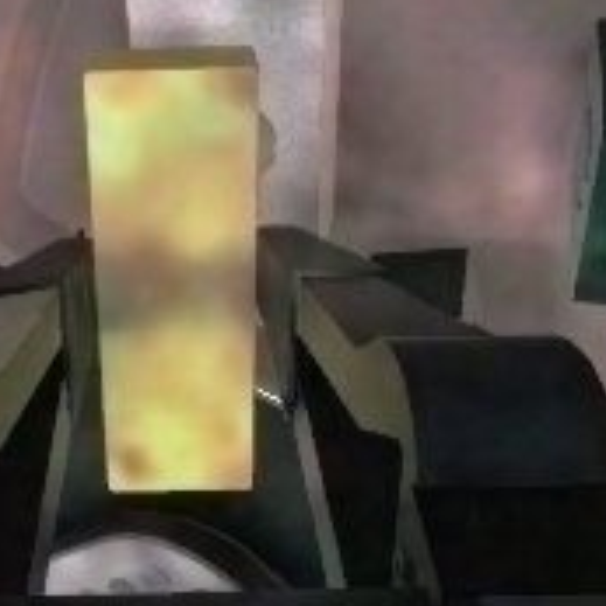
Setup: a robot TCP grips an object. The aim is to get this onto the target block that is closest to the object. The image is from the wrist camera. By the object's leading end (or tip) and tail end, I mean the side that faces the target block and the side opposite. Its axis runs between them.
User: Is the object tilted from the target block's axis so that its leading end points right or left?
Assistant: left
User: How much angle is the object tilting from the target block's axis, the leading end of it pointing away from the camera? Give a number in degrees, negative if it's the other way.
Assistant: 17
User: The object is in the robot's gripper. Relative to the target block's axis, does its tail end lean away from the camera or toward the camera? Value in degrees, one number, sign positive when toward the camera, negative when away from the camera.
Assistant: 17
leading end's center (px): (175, 271)
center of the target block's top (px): (224, 142)
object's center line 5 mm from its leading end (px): (176, 287)
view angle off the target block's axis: 38 degrees
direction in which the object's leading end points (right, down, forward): [0.01, -0.48, 0.88]
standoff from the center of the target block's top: 3.6 cm
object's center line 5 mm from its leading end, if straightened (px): (167, 292)
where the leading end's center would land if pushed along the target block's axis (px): (224, 141)
